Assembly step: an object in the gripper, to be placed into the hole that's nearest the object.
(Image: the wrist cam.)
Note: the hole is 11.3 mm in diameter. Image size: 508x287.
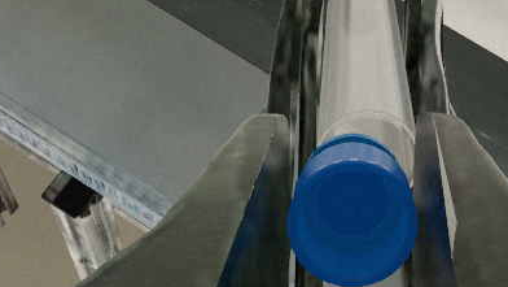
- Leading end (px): [352, 178]
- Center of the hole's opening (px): [368, 160]
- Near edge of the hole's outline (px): [366, 113]
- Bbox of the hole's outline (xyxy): [318, 113, 417, 206]
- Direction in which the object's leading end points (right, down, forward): [-0.05, -0.13, 0.99]
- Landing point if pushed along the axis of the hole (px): [352, 163]

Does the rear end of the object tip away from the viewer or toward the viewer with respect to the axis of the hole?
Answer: Toward
